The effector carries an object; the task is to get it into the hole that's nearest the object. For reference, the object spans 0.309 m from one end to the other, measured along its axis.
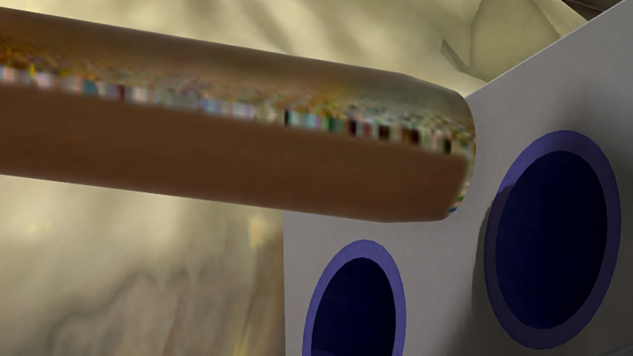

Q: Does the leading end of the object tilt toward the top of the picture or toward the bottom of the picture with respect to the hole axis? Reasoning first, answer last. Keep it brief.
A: Leading end at (447, 157)
50 mm back along its center line: (201, 123)
If it were straight, that would be at (205, 107)
The difference has a component of 16.4 px toward the bottom of the picture
At about 5.85 px/mm, that's 16.4 / 5.85 = 2.8 mm
Its back end leans asin(2.8 / 50) = 3° that way, so its leading end points toward the top of the picture
Answer: Up
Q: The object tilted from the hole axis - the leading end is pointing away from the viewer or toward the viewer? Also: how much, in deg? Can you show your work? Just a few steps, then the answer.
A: If it were straight, the object would be seen about 57° from end-on
It's seen about 58° from end-on
Its back end leans 58 - 57 = 1° away from the viewer, so its leading end points toward the viewer
Answer: 1° toward
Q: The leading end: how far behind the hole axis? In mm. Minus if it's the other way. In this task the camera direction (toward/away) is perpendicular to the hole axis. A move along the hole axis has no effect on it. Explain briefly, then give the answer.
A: Leading end at (447, 157), hole at (548, 240)
Gap along the axis ≈ 15.5 mm
Pushed straight in, it lands at (516, 172)
Its miss has a component of 45.3 px away from the viewer
Scale that way ≈ 3.19 px/mm
Offset = 45.3 / 3.19 = 14.2 mm
Answer: 14.2
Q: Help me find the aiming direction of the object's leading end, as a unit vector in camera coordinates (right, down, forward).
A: [0.88, 0.12, 0.46]
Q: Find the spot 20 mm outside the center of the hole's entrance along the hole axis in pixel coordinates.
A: (457, 223)
